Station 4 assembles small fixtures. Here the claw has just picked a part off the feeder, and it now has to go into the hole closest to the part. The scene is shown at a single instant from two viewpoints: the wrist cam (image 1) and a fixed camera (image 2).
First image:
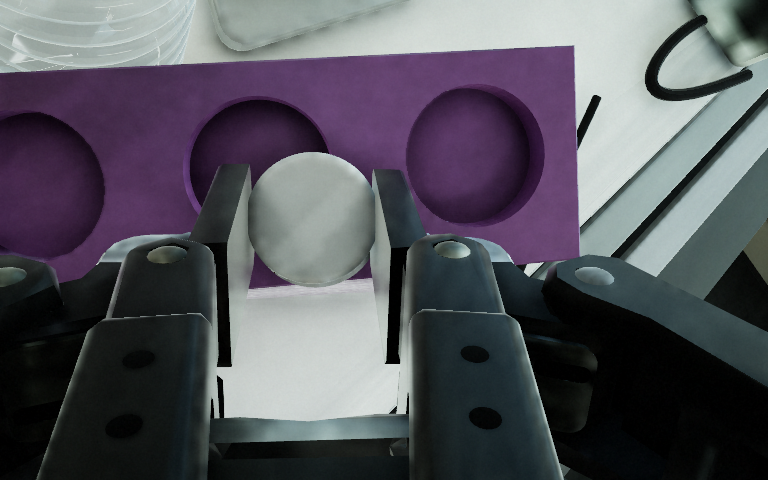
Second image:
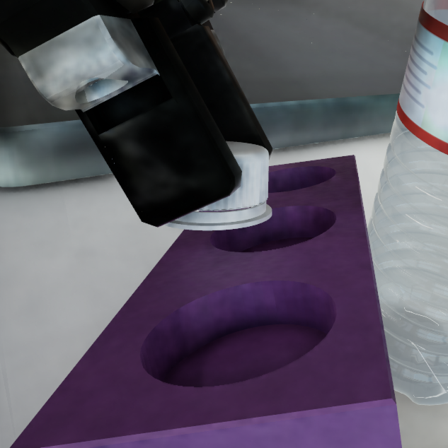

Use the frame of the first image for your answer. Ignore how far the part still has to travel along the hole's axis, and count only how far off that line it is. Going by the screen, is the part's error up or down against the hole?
The error is down on the screen.
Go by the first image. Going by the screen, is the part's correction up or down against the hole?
The correction is up on the screen.
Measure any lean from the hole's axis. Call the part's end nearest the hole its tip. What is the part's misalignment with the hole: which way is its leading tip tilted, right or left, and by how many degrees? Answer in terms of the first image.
Right, 4 degrees
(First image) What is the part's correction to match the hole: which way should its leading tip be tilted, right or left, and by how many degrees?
Left, 4 degrees
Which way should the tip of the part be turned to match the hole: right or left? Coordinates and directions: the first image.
Left
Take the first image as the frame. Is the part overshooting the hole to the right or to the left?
right
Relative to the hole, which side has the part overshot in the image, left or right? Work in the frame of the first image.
Right
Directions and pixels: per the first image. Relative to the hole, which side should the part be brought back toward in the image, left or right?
Left
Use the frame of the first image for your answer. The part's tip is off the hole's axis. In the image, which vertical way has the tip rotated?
Down
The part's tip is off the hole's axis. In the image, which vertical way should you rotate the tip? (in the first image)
Up
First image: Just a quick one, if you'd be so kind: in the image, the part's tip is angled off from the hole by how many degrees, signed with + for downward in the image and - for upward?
+10°
